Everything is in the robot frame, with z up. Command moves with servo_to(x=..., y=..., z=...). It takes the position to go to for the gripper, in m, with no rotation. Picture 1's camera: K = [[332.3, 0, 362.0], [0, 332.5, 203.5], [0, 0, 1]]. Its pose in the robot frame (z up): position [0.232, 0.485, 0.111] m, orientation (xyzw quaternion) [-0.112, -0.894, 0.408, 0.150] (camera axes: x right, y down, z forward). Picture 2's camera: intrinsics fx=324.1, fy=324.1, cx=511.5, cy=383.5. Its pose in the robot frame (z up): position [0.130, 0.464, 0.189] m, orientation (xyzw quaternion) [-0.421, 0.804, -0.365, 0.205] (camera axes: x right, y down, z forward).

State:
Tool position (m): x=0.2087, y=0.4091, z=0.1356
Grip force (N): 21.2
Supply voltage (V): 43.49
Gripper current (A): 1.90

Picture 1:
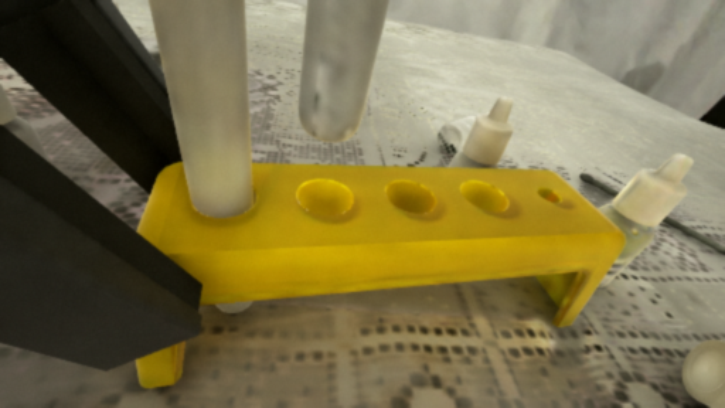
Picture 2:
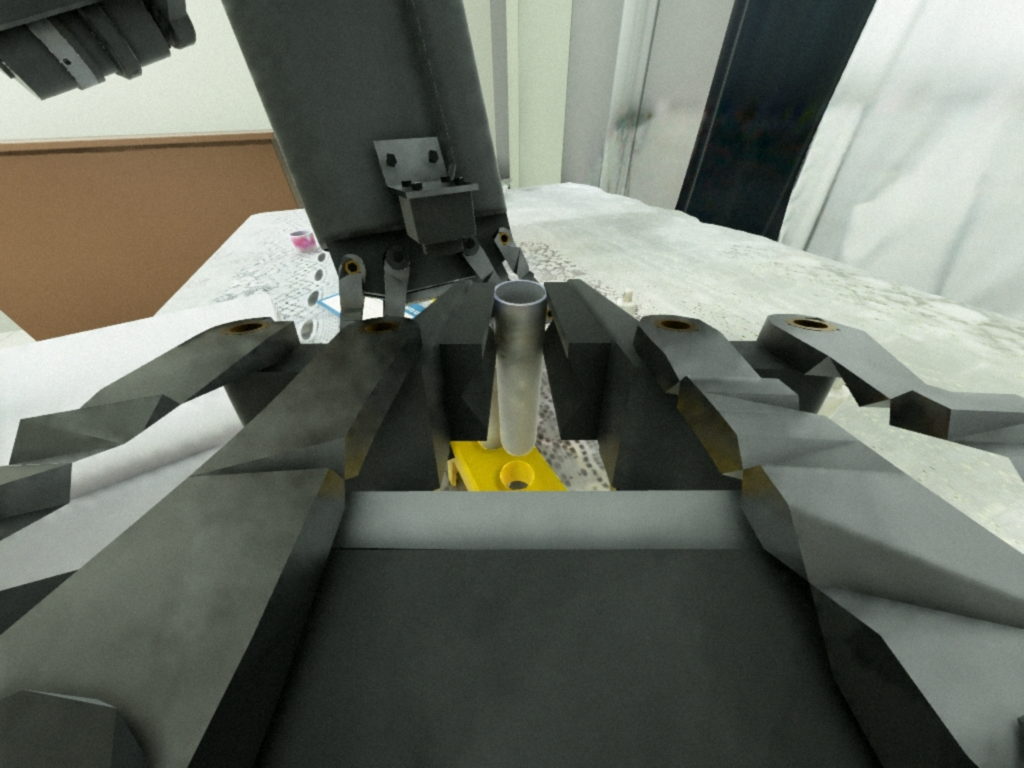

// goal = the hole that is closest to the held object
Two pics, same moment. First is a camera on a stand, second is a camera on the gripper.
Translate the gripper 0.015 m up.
servo_to(x=0.2087, y=0.4091, z=0.1506)

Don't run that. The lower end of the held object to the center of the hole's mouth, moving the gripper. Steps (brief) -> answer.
Now at x=0.2087, y=0.4091, z=0.1356
Move by x=-0.0013, y=0.0017, z=-0.0197
x: 0.2087 - 0.0013 = 0.2074
y: 0.4091 + 0.0017 = 0.4108
z: 0.1356 - 0.0197 = 0.1159
So: servo_to(x=0.2074, y=0.4108, z=0.1159)
